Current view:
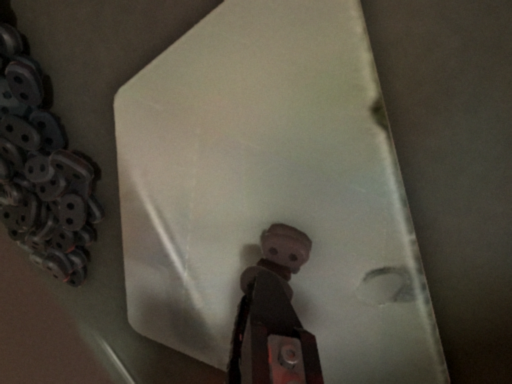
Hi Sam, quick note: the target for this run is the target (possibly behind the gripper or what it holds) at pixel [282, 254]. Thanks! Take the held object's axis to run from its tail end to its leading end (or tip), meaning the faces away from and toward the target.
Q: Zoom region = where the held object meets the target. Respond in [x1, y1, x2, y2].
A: [220, 210, 340, 330]
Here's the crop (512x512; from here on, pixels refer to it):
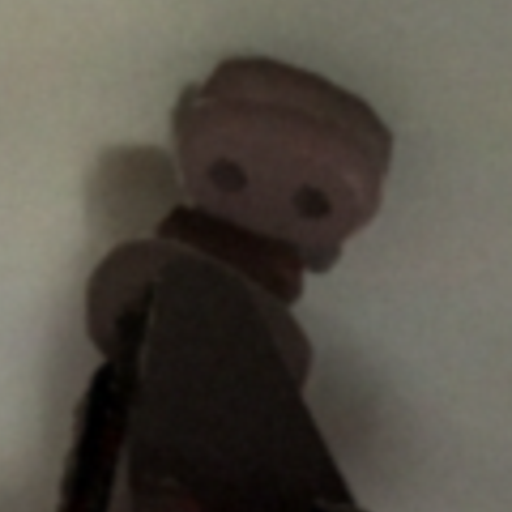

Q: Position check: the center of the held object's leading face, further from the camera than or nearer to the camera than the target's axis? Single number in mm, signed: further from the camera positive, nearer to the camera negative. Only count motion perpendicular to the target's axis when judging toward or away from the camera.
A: 0
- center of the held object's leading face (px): (212, 310)
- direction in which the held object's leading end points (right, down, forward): [0.44, -0.40, 0.81]
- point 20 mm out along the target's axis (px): (204, 318)
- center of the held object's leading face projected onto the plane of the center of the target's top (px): (269, 191)
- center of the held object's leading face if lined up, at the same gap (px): (209, 308)
